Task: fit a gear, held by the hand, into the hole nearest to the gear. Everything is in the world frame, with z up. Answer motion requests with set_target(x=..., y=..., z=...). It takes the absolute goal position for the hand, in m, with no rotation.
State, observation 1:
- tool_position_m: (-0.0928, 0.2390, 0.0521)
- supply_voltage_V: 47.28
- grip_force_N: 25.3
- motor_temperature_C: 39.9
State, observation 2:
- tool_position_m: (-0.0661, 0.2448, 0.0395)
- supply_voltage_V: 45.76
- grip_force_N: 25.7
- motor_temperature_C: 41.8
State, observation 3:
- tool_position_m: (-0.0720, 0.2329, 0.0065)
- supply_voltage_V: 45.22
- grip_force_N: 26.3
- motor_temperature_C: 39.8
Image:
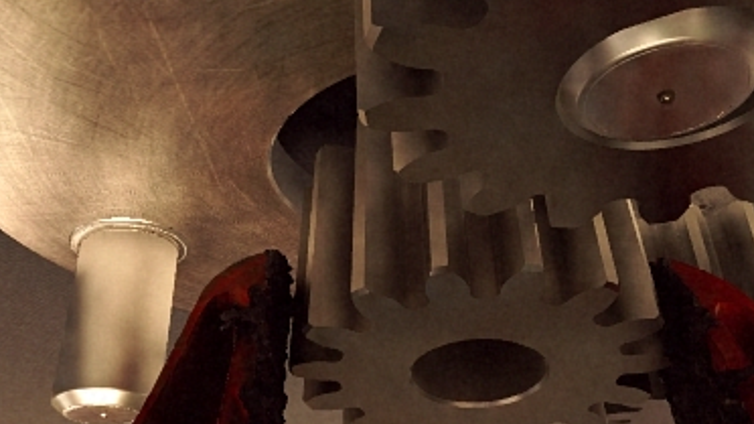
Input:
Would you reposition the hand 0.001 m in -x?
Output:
set_target(x=-0.0730, y=0.2329, z=0.0065)
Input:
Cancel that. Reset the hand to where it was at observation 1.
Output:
set_target(x=-0.0928, y=0.2390, z=0.0521)
